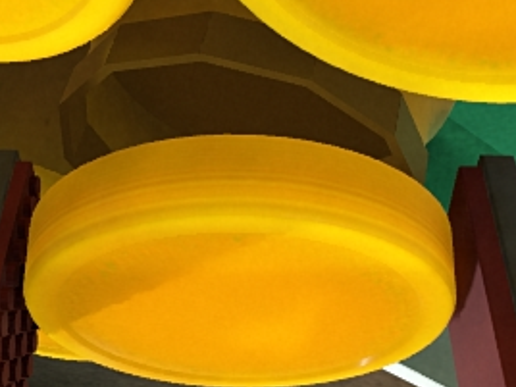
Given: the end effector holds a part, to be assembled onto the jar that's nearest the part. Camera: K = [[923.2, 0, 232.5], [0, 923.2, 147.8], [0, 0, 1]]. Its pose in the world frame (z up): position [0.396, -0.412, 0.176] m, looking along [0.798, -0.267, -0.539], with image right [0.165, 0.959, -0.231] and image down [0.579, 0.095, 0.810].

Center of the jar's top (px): (233, 176)
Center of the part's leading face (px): (240, 251)
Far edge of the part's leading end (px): (217, 330)
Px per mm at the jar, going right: 7.1
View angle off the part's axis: 63°
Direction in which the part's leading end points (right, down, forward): [0.02, -0.83, 0.55]
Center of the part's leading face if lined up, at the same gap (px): (219, 226)
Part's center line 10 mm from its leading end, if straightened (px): (223, 315)
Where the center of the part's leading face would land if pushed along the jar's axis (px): (252, 202)
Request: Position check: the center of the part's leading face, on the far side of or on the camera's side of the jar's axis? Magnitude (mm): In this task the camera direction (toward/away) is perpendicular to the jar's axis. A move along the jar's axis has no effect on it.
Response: 6 mm to the far side
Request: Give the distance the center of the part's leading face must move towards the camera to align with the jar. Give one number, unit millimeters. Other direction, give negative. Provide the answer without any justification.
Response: 6
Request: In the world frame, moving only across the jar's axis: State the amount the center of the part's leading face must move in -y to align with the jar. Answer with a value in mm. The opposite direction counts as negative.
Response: 2
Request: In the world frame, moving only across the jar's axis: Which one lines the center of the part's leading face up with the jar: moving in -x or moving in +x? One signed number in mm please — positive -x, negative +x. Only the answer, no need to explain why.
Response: 7
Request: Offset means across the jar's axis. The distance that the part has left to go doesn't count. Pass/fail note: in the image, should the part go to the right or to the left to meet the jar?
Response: To the left
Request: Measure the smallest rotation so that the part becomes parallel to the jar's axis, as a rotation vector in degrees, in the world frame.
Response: [12, -2, 0]
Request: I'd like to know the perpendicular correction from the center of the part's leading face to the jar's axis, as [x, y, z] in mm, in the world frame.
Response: [-6.5, -1.8, 0.0]
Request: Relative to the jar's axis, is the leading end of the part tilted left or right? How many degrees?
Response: 12° left
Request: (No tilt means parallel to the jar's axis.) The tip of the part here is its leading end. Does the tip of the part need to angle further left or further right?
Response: Further right
